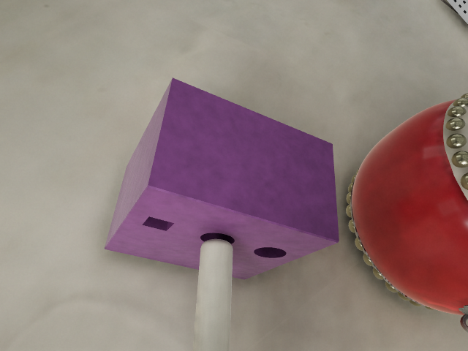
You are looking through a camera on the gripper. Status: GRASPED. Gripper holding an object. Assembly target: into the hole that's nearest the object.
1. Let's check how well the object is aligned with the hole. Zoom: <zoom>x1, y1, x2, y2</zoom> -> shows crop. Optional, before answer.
<zoom>110, 131, 330, 351</zoom>
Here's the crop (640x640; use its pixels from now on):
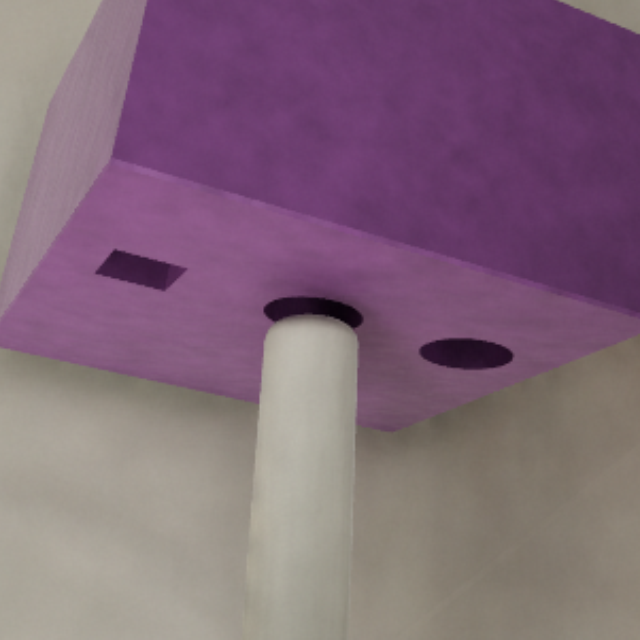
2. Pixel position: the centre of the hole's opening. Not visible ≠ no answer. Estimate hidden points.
[313, 315]
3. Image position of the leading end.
[312, 325]
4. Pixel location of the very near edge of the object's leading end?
[314, 309]
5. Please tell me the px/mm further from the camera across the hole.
2.2
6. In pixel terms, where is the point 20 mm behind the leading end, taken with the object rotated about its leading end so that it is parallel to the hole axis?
[297, 462]
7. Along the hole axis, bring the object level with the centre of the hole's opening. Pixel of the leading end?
[315, 297]
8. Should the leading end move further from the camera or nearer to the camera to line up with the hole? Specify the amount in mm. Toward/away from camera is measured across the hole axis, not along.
7.6 mm further
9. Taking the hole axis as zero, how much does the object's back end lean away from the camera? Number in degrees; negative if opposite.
-1
